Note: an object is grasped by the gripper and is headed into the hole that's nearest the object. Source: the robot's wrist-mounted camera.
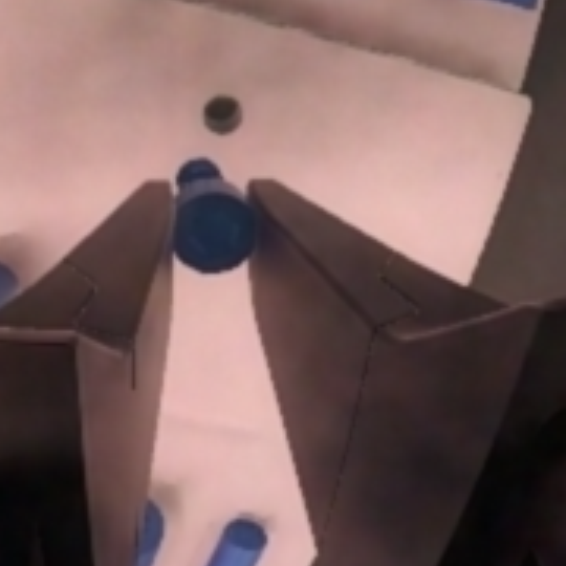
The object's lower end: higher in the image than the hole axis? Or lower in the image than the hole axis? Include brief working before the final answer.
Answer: Leading end at (198,178), hole at (222,115)
Gap along the axis ≈ 34.2 mm
Pushed straight in, it lands at (195,133)
Its miss has a component of 18.7 px toward the bottom of the picture
Scale that way ≈ 4.27 px/mm
Offset = 18.7 / 4.27 = 4.4 mm
=> Lower

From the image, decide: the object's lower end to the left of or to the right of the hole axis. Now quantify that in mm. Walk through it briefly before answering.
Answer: Leading end at (198,178), hole at (222,115)
Gap along the axis ≈ 34.2 mm
Pushed straight in, it lands at (195,133)
Its miss has a component of 26.9 px to the left
Scale that way ≈ 4.39 px/mm
Offset = 26.9 / 4.39 = 6.1 mm
=> Left, 6.1 mm

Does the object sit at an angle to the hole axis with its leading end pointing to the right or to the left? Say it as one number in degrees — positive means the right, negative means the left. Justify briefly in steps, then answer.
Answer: Leading end at (198,178)
20 mm back along its center line: (209,216)
If it were straight, that would be at (201,217)
The difference has a component of 8.4 px to the right
At about 6.49 px/mm, that's 8.4 / 6.49 = 1.3 mm
Its tail end leans asin(1.3 / 20) = 4° that way, so its leading end points to the left
=> -4
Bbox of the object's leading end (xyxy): [175, 157, 221, 200]
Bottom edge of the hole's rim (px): (222,134)
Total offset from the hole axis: 7.5 mm
